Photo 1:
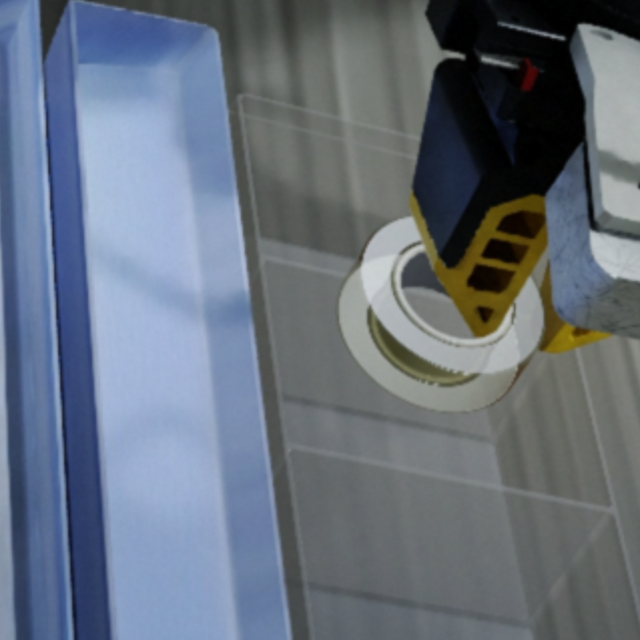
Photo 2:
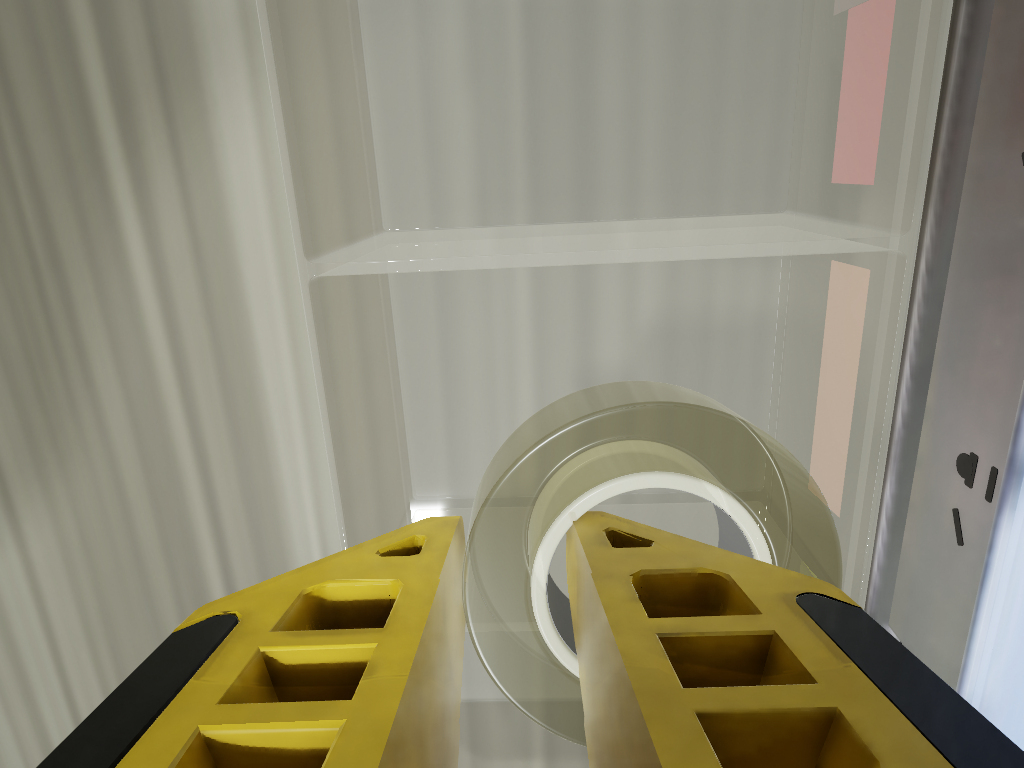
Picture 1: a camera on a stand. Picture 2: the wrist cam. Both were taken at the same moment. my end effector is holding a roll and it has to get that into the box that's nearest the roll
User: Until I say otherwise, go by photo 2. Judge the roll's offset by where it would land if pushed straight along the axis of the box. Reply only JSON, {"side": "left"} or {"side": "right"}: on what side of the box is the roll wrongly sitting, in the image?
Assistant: {"side": "right"}

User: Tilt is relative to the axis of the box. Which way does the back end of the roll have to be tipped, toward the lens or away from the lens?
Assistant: Away from the lens

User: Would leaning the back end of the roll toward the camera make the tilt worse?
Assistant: Yes

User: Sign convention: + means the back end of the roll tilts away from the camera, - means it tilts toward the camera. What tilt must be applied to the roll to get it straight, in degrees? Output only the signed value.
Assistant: +7

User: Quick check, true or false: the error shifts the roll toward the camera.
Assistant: False

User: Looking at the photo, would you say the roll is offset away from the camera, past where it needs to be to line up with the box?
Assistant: Yes

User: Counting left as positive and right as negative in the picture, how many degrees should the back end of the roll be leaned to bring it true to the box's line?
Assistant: 5°

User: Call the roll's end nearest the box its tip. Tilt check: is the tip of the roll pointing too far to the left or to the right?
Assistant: left

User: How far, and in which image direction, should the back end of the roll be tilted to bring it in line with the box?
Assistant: 5° to the left
